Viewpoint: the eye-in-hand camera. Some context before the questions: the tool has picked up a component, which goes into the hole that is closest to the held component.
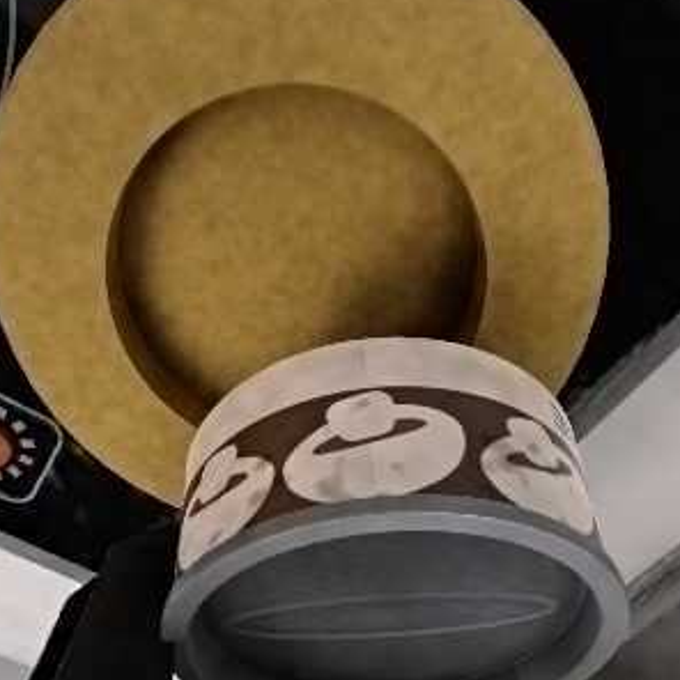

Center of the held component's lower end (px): (378, 487)
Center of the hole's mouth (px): (296, 299)
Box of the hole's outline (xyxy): [105, 82, 486, 456]
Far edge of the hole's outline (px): (308, 456)
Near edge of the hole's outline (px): (280, 83)
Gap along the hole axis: 25 mm
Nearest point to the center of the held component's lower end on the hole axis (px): (294, 368)
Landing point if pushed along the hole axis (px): (369, 410)
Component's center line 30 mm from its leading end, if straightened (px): (391, 616)

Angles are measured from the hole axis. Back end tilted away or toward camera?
away

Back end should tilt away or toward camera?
toward

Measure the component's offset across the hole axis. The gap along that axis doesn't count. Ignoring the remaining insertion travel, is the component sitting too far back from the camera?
Yes.

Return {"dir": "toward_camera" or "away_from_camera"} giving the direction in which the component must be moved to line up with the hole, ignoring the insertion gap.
{"dir": "toward_camera"}
